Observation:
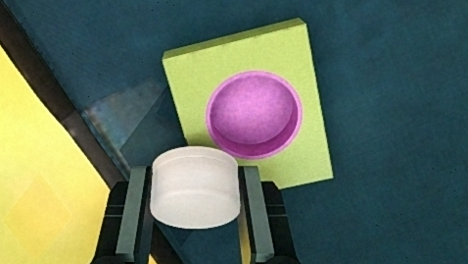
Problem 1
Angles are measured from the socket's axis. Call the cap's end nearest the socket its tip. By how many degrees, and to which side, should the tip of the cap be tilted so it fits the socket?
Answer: 3.2° to the left
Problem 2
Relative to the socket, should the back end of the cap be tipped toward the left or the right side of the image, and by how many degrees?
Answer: Toward the right side, 3.2 degrees
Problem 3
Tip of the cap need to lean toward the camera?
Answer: No
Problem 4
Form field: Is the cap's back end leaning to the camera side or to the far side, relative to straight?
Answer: The back end leans 30.8° to the far side.
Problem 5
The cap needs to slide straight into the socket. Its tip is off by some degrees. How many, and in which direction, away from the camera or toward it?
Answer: 30.8 degrees, toward the camera.
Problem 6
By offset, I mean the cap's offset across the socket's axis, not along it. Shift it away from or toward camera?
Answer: Toward
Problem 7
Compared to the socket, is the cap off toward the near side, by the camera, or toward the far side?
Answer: Toward the far side, 11.9 mm.
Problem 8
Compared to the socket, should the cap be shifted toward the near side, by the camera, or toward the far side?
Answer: Toward the near side, 11.9 mm.
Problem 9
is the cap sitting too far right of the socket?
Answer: no
